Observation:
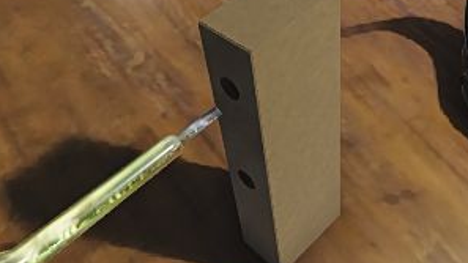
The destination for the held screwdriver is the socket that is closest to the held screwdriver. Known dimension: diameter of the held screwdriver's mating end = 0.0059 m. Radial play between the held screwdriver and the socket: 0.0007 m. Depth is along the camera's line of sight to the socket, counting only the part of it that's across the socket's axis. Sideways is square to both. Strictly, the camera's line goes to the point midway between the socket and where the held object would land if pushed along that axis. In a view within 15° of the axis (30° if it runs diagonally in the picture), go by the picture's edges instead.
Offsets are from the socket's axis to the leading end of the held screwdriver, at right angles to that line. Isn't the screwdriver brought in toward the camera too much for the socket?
No
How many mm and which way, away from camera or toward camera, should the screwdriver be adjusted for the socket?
6.6 mm toward the camera.
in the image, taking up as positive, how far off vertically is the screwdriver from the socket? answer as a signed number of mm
-2.6 mm
